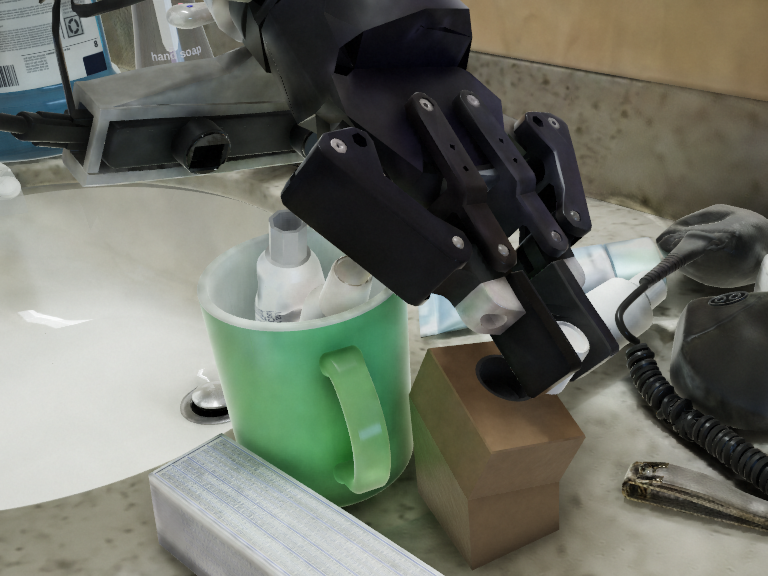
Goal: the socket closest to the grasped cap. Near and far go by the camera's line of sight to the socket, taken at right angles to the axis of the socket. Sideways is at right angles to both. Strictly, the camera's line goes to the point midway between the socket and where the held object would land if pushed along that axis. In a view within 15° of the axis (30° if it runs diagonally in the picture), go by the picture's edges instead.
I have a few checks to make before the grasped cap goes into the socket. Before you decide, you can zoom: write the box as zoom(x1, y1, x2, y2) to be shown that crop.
zoom(480, 310, 670, 500)
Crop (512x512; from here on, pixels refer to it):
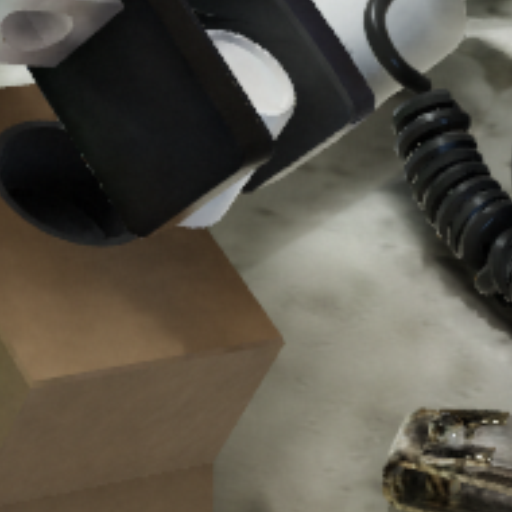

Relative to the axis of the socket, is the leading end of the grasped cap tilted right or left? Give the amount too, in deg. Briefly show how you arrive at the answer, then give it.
Leading end at (162, 175)
10 mm back along its center line: (203, 123)
If it were straight, that would be at (191, 119)
The difference has a component of 11.8 px right
At about 8.18 px/mm, that's 11.8 / 8.18 = 1.4 mm
Its rear end leans asin(1.4 / 10) = 8° that way, so its leading end points left
Answer: 8° left

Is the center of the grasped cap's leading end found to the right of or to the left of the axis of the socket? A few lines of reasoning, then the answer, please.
Leading end at (162, 175), socket at (71, 181)
Gap along the axis ≈ 5.9 mm
Pushed straight in, it lands at (145, 207)
Its miss has a component of 77.2 px right
Scale that way ≈ 7.92 px/mm
Offset = 77.2 / 7.92 = 9.7 mm
Answer: Right
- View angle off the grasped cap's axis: 56°
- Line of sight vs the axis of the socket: 51°
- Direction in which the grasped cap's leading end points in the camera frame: [-0.41, 0.70, 0.58]
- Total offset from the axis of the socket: 10.0 mm
